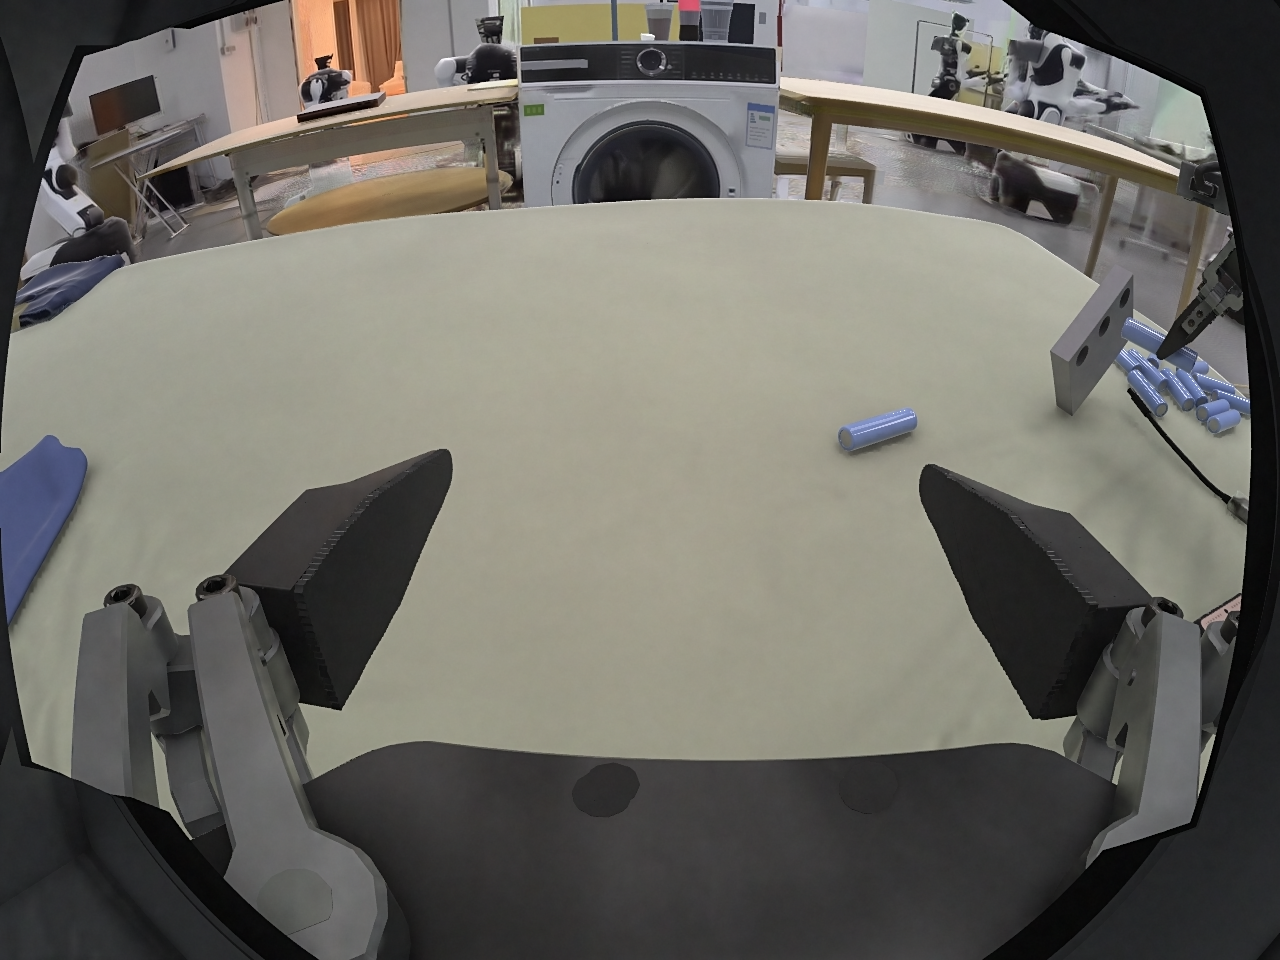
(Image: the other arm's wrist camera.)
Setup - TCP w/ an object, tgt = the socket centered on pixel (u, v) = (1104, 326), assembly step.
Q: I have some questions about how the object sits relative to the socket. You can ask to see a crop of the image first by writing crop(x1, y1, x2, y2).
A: crop(1070, 220, 1220, 370)
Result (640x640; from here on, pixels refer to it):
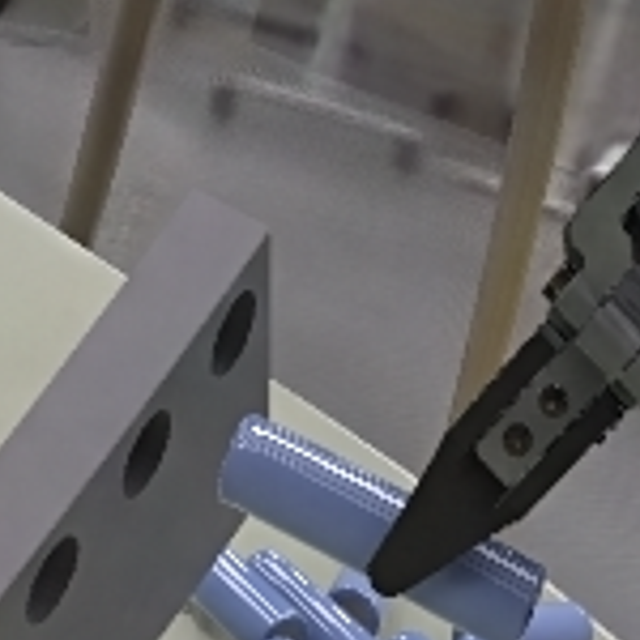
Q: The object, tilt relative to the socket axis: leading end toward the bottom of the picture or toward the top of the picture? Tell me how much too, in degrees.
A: 4 degrees down
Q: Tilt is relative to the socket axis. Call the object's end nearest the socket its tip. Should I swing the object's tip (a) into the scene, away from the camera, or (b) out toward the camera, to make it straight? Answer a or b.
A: a
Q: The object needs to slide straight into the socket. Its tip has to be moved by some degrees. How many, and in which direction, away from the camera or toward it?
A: 8 degrees, away from the camera.
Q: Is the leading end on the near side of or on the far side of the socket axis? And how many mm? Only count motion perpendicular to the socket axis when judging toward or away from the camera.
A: Unclear from this view: probably between 18 mm to the near side and 6 mm to the near side. A closer look or another angle would help.
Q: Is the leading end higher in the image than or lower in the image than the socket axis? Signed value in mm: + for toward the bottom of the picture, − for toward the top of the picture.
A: -8
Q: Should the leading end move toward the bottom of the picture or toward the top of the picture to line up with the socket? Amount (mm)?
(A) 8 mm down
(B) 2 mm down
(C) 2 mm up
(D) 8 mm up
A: A
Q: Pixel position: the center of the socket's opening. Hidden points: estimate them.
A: (147, 454)
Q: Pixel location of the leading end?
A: (233, 455)
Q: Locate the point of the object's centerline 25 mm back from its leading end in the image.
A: (347, 514)
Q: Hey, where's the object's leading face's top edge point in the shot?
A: (250, 410)
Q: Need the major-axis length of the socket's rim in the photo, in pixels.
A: 97
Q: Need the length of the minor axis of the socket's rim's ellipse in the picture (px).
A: 32
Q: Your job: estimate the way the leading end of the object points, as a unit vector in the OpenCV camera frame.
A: [-0.58, -0.50, 0.64]
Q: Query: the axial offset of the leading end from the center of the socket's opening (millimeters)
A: 21
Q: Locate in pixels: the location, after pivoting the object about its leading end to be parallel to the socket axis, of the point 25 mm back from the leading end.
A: (341, 519)
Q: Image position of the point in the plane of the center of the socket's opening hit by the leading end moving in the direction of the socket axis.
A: (143, 403)
